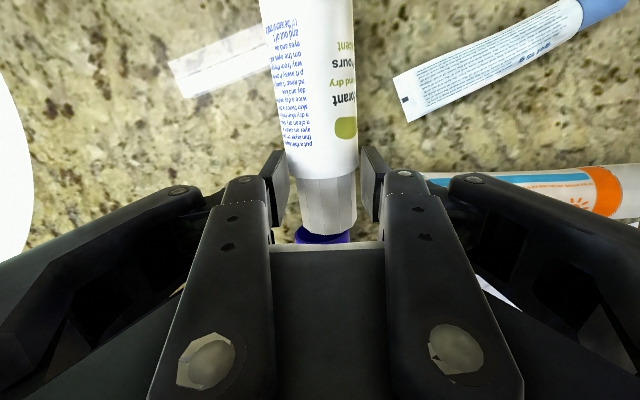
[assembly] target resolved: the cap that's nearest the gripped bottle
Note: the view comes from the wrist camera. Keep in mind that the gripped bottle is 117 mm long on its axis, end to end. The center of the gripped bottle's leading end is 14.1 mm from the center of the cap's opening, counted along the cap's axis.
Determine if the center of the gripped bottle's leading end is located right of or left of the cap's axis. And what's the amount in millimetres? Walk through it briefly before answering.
Leading end at [329, 218], cap at [321, 230]
Gap along the axis ≈ 14.1 mm
Pushed straight in, it lands at [331, 239]
Its miss has a component of 8.7 px right
Scale that way ≈ 1.54 px/mm
Offset = 8.7 / 1.54 = 5.6 mm
So: 5.6 mm right

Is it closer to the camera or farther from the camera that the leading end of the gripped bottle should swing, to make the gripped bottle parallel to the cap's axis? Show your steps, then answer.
If it were straight, the gripped bottle would be seen about 66° from end-on
It's seen about 57° from end-on
Its back end leans 66 - 57 = 9° closer to the camera, so its leading end points farther from the camera
So: Closer

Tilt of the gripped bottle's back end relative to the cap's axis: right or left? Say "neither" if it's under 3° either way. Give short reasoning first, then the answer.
Leading end at [329, 218]
50 mm back along its center line: [320, 134]
If it were straight, that would be at [319, 132]
The difference has a component of 0.4 px right
At about 1.94 px/mm, that's 0.4 / 1.94 = 0.2 mm
Its back end leans asin(0.2 / 50) = 0° that way
So: neither

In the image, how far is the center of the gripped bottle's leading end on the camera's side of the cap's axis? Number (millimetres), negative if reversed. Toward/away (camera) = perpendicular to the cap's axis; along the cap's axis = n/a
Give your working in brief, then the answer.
Leading end at [329, 218], cap at [321, 230]
Gap along the axis ≈ 14.1 mm
Pushed straight in, it lands at [331, 239]
Its miss has a component of 10.5 px closer to the camera
Scale that way ≈ 0.72 px/mm
Offset = 10.5 / 0.72 = 14.6 mm
So: 14.6
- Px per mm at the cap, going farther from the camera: 0.7
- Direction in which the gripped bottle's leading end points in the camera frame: [0.11, 0.88, 0.47]
